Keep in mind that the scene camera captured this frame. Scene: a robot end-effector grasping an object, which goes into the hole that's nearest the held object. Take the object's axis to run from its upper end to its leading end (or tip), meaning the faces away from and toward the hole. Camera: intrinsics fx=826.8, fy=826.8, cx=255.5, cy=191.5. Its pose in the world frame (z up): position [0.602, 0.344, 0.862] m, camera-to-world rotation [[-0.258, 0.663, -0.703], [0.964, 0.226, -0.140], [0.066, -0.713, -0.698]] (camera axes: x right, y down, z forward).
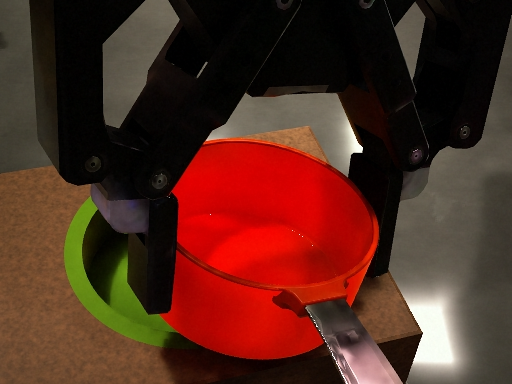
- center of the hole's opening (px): (189, 244)
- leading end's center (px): (245, 281)
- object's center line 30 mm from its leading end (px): (262, 213)
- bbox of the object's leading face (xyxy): [142, 215, 345, 362]
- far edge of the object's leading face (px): (244, 216)
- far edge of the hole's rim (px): (195, 171)
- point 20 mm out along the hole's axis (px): (190, 205)
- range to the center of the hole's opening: 29.8 cm
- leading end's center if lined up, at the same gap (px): (189, 233)
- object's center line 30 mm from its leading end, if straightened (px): (251, 220)
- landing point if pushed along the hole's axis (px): (244, 293)
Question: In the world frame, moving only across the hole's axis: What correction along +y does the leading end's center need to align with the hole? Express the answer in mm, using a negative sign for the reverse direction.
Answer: -25
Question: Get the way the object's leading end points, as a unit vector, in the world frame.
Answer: [0.15, -0.09, -0.98]
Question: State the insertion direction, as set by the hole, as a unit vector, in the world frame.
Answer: [0.00, 0.00, -1.00]
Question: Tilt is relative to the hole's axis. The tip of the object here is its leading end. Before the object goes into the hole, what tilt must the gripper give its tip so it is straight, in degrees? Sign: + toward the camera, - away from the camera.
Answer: -7.0°
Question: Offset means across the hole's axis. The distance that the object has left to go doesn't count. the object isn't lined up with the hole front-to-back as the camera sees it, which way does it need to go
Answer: back, away from the camera
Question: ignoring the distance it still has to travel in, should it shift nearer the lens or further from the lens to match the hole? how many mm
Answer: further from the lens, 21 mm
